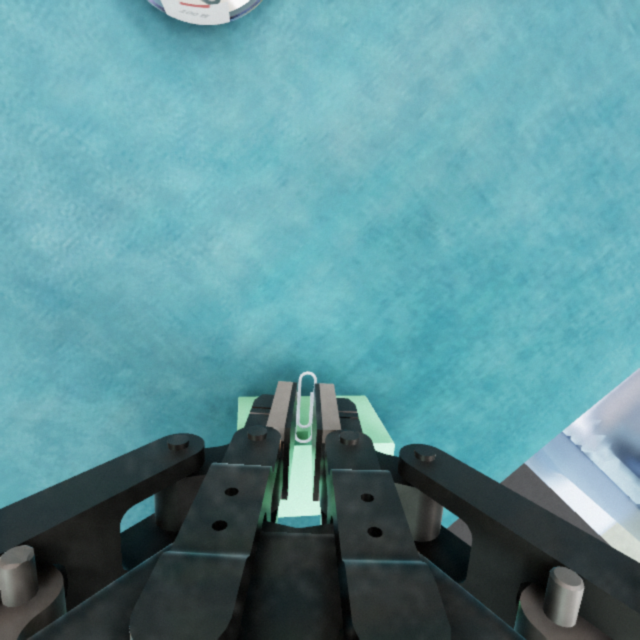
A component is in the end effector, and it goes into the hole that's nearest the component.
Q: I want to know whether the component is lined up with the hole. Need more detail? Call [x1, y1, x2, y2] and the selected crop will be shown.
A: [250, 360, 380, 490]
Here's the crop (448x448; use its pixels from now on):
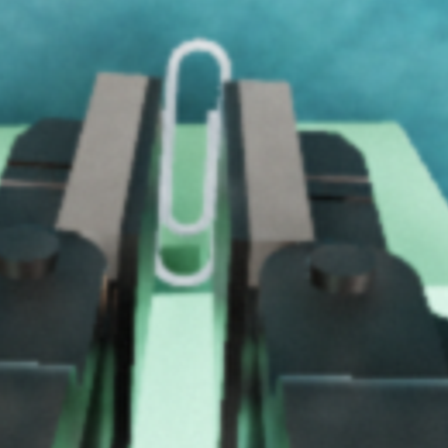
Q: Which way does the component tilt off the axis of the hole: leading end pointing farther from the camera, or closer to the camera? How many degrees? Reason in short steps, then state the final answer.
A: Leading end at [183, 285]
20 mm back along its center line: [192, 112]
If it were straight, that would be at [194, 111]
The difference has a component of 0.8 px closer to the camera
At about 4.14 px/mm, that's 0.8 / 4.14 = 0.2 mm
Its tail end leans asin(0.2 / 20) = 1° that way, so its leading end points farther from the camera
So: Farther, 1 degree
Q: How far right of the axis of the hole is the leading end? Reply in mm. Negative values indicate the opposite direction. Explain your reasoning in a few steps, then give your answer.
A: Leading end at [183, 285], hole at [156, 260]
Gap along the axis ≈ 0.6 mm
Pushed straight in, it lands at [182, 290]
Its miss has a component of 27.8 px right
Scale that way ≈ 9.28 px/mm
Offset = 27.8 / 9.28 = 3.0 mm
So: +3.0
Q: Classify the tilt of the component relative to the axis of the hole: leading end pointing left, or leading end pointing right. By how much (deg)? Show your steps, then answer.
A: Leading end at [183, 285]
20 mm back along its center line: [192, 112]
If it were straight, that would be at [194, 111]
The difference has a component of 2.0 px left
At about 9.78 px/mm, that's 2.0 / 9.78 = 0.2 mm
Its tail end leans asin(0.2 / 20) = 1° that way, so its leading end points right
So: Right, 1 degree
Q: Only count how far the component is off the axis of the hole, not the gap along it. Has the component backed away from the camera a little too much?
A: No
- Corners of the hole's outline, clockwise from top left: [99, 247], [207, 245], [215, 272], [103, 275]
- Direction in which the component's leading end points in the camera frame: [-0.06, 0.96, 0.27]
